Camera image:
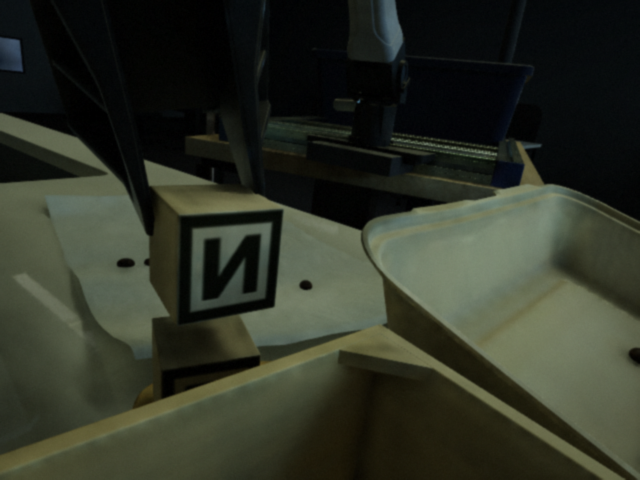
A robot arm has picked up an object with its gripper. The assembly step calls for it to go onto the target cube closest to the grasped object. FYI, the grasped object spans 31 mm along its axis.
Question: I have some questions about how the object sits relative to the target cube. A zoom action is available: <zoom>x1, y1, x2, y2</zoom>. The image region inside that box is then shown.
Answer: <zoom>90, 170, 360, 440</zoom>
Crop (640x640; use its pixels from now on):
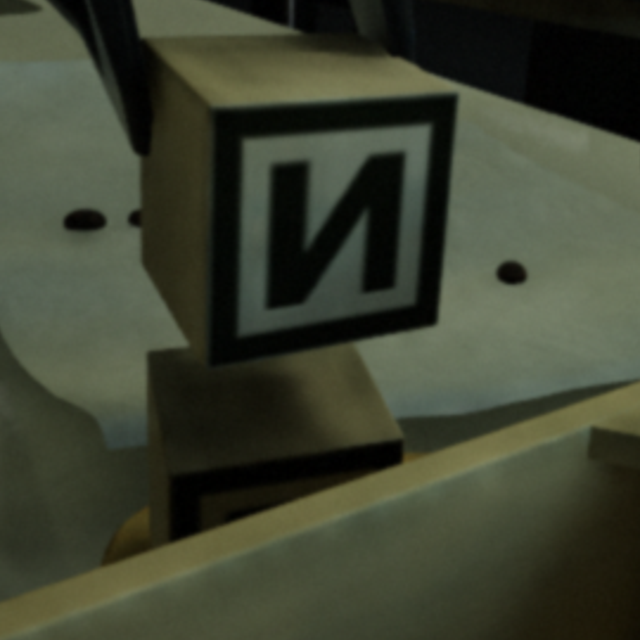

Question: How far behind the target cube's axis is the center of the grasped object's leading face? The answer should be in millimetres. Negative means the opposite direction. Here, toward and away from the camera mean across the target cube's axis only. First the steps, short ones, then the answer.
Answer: Bottom at (285, 295), target cube at (270, 390)
Gap along the axis ≈ 15.6 mm
Pushed straight on, it lands at (282, 400)
Its miss has a component of 10.5 px toward the viewer
Scale that way ≈ 4.07 px/mm
Offset = 10.5 / 4.07 = 2.6 mm
Final answer: -2.6

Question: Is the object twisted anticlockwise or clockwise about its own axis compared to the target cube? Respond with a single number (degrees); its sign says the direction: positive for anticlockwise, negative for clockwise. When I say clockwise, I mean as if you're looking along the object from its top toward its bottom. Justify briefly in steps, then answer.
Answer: Across its bottom, its midline runs from (169, 314) to (389, 278)
Matched to the target cube, that would run from (166, 306) to (394, 284)
So it's rolled about 8° anticlockwise
Final answer: +8

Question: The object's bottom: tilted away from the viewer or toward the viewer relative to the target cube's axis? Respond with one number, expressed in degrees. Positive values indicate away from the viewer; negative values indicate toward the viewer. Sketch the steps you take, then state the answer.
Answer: Bottom at (285, 295)
30 mm back along its center line: (292, 68)
If it were straight, that would be at (293, 68)
The difference has a component of 0.1 px toward the viewer
At about 2.13 px/mm, that's 0.1 / 2.13 = 0.0 mm
Its top leans asin(0.0 / 30) = 0° that way
Final answer: 0

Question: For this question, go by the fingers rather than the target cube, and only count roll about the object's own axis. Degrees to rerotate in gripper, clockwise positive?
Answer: +11°

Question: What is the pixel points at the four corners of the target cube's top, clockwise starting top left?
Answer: (145, 349), (350, 328), (407, 434), (166, 471)

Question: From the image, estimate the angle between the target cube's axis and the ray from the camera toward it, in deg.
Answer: 58°

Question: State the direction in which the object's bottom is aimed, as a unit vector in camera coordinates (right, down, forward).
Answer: [-0.11, 0.94, 0.33]

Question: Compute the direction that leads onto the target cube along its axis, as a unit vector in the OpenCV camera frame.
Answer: [-0.11, 0.94, 0.32]
